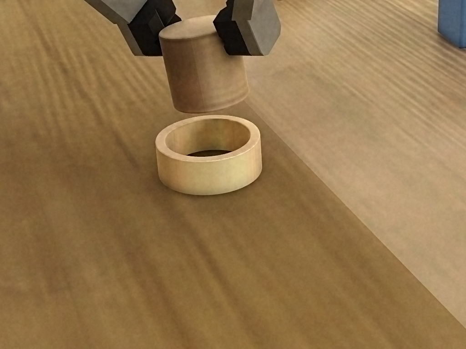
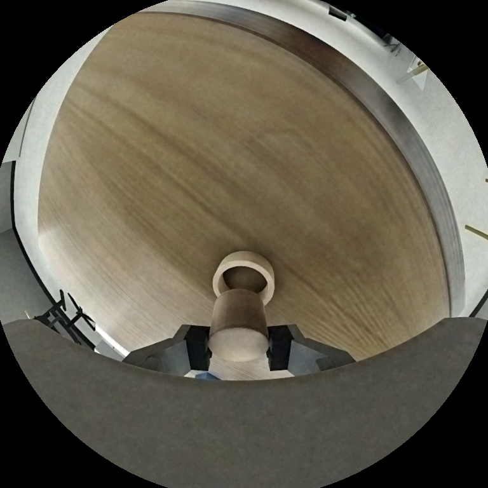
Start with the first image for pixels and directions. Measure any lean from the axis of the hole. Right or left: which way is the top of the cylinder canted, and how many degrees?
Left, 6 degrees
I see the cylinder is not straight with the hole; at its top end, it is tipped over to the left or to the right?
It is tipped to the left.
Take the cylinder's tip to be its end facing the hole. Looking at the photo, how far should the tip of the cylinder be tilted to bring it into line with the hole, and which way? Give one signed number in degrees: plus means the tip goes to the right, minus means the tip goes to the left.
-6°
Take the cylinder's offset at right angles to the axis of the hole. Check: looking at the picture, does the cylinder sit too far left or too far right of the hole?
Too far right
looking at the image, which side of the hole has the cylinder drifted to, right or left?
right
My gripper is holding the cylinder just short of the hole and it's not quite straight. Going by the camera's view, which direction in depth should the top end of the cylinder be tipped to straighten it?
Toward the camera
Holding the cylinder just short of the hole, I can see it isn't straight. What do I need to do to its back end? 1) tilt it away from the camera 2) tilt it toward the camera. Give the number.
2
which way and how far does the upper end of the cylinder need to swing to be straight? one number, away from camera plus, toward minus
-5°
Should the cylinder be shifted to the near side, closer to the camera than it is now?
Yes
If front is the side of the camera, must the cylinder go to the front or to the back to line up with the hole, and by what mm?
To the front, 3.3 mm.
